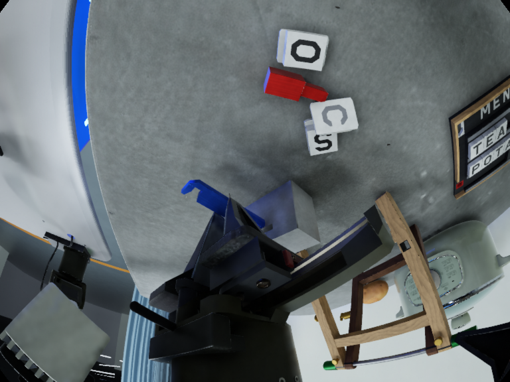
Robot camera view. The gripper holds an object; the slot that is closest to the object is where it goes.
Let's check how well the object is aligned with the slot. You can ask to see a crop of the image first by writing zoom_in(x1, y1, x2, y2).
zoom_in(190, 190, 290, 290)
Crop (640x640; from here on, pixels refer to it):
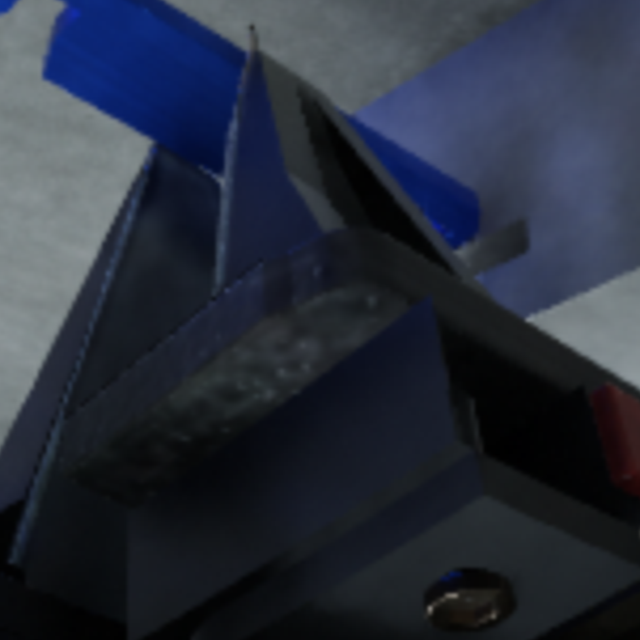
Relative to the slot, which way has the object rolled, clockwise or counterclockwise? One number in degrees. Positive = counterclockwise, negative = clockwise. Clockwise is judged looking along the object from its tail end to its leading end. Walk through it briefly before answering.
Across its leading end, its midline runs from [417, 265] to [485, 216]
Matched to the slot, that would run from [417, 258] to [486, 224]
So it's rolled about 12° counterclockwise
Answer: 12
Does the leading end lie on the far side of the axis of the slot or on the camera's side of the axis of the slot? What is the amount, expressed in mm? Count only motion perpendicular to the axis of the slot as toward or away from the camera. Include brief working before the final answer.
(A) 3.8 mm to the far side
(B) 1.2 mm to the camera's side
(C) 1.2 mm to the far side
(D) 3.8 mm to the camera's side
Leading end at [450, 241], slot at [479, 257]
Gap along the axis ≈ 2.6 mm
Pushed straight in, it lands at [463, 248]
Its miss has a component of 17.7 px away from the camera
Scale that way ≈ 4.6 px/mm
Offset = 17.7 / 4.6 = 3.8 mm
Answer: A
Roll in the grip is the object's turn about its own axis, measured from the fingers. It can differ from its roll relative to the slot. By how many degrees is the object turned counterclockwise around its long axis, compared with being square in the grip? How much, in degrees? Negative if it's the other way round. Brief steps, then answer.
Across its leading end, its midline runs from [417, 265] to [485, 216]
Square in the fingers, that would run from [418, 267] to [484, 215]
So it's rolled about 2° clockwise
Answer: -2
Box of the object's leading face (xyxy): [415, 205, 487, 276]
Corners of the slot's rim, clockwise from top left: [432, 262], [527, 215], [528, 251], [432, 296]
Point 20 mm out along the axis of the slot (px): [375, 200]
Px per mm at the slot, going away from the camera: 4.7
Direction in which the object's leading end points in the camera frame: [0.69, 0.48, 0.54]
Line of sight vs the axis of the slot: 50 degrees
